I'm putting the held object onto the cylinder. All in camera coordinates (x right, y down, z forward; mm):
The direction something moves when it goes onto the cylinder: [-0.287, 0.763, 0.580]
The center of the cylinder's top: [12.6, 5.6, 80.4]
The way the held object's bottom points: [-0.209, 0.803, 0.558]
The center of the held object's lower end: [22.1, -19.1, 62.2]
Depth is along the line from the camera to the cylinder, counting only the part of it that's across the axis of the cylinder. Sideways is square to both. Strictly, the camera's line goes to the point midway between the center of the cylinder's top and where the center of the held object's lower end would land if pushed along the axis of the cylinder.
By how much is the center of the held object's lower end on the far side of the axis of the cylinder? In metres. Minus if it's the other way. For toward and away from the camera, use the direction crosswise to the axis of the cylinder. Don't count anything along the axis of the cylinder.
+0.0006
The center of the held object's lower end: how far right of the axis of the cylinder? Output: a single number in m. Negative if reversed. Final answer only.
+0.0001
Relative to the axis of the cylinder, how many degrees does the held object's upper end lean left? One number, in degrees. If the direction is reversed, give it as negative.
+5
